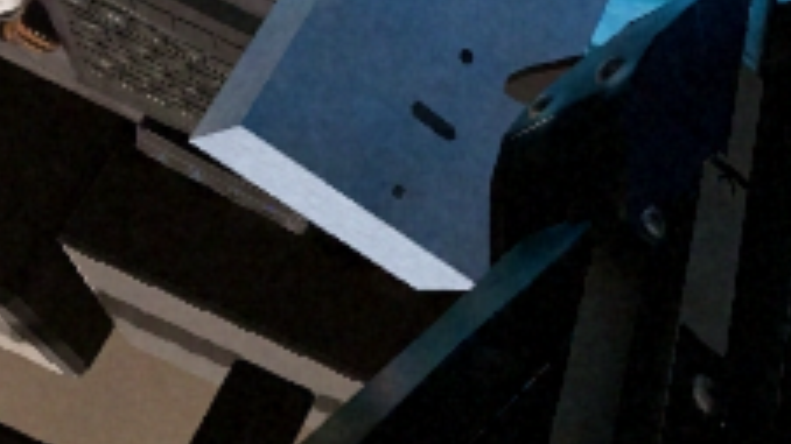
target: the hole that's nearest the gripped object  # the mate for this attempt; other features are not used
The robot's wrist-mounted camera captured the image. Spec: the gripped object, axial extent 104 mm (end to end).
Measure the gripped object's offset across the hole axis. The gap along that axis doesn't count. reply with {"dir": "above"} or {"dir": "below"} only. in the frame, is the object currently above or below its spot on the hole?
{"dir": "above"}

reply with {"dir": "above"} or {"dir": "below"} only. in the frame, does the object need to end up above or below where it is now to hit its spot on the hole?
{"dir": "below"}

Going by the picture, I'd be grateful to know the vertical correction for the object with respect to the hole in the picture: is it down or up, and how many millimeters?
Down, 2.3 mm

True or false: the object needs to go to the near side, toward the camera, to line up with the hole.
True

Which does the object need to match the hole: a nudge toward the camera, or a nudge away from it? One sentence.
It needs a nudge toward the camera.

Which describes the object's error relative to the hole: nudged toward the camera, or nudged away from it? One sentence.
It's nudged away from the camera.
